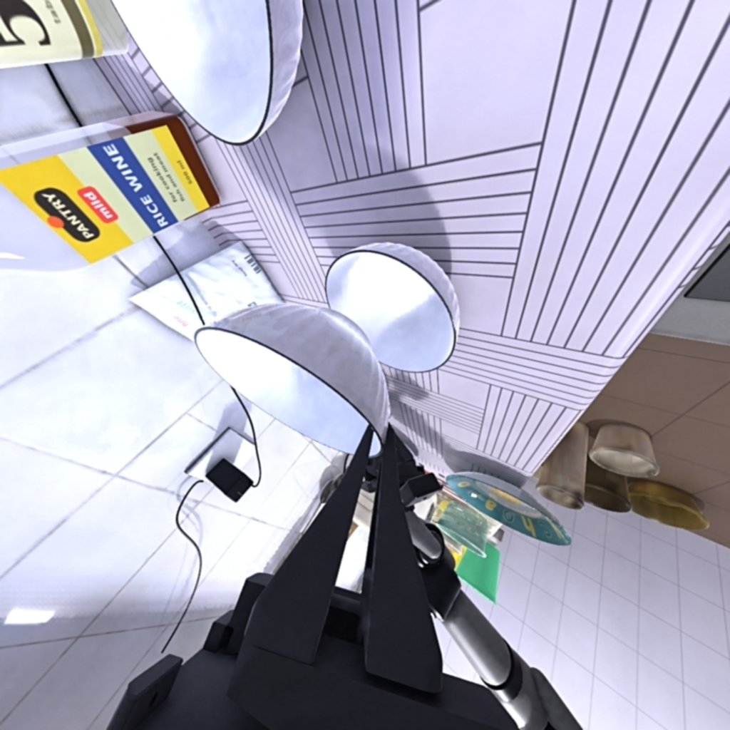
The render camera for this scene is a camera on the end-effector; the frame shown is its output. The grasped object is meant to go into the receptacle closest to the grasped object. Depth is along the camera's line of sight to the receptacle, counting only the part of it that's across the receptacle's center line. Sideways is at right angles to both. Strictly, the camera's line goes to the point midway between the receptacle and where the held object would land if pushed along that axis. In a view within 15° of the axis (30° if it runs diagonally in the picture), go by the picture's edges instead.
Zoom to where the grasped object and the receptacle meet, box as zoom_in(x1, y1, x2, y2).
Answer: zoom_in(210, 110, 540, 440)
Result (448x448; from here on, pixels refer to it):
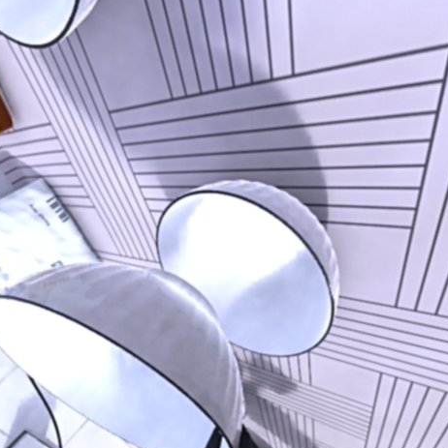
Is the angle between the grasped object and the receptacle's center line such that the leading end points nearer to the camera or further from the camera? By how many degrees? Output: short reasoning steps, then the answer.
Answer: If it were straight, the grasped object would be seen about 63° from end-on
It's seen about 57° from end-on
Its back end leans 63 - 57 = 6° nearer to the camera, so its leading end points further from the camera
Answer: further, 6°
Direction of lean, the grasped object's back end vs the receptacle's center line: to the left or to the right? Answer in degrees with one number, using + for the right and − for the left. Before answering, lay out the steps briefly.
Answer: Leading end at (171, 311)
50 mm back along its center line: (114, 391)
If it were straight, that would be at (103, 386)
The difference has a component of 12.2 px to the right
At about 2.33 px/mm, that's 12.2 / 2.33 = 5.2 mm
Its back end leans asin(5.2 / 50) = 6° that way, so its leading end points to the left
Answer: 6
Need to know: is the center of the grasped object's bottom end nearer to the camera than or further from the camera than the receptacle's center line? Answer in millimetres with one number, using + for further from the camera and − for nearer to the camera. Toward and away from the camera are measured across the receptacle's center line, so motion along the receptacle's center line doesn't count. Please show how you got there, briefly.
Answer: Leading end at (171, 311), receptacle at (234, 289)
Gap along the axis ≈ 40.8 mm
Pushed straight in, it lands at (215, 264)
Its miss has a component of 5.4 px nearer to the camera
Scale that way ≈ 1.08 px/mm
Offset = 5.4 / 1.08 = 5.0 mm
Answer: -5.0
